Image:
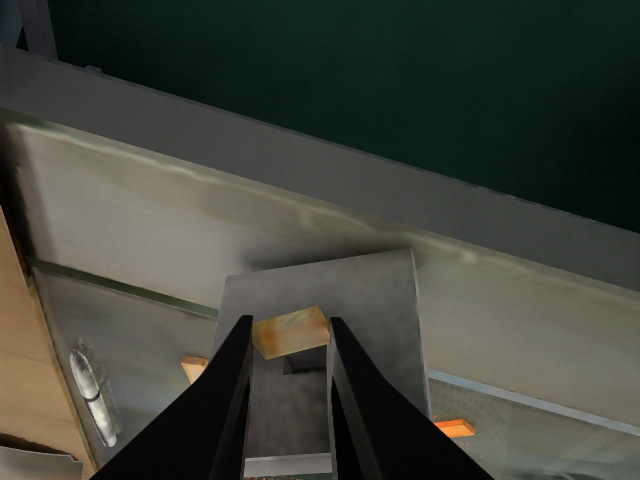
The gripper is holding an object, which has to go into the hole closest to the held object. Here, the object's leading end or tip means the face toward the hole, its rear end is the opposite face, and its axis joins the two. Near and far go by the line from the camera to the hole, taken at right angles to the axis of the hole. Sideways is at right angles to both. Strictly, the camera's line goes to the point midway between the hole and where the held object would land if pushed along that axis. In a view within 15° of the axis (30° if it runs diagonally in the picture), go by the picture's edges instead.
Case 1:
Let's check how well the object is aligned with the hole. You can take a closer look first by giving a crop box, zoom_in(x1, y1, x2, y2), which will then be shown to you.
zoom_in(220, 300, 370, 450)
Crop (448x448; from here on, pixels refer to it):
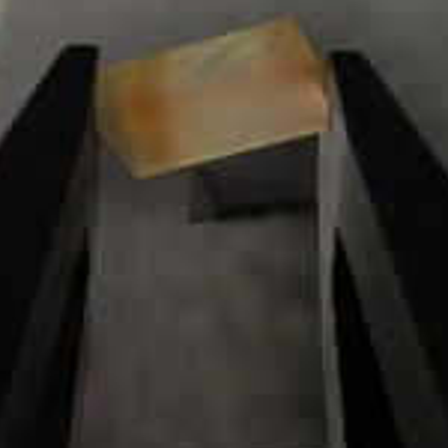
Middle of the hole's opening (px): (300, 184)
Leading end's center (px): (237, 136)
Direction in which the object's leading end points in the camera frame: [0.33, 0.64, 0.69]
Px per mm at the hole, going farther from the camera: 8.9
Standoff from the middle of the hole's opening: 12 mm
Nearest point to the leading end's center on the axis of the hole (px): (263, 115)
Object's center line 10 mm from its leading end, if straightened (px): (201, 72)
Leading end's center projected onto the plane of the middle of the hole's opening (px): (275, 204)

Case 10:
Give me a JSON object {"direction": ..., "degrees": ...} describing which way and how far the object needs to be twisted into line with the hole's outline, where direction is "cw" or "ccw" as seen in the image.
{"direction": "cw", "degrees": 6}

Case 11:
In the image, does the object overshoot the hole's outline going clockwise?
No.
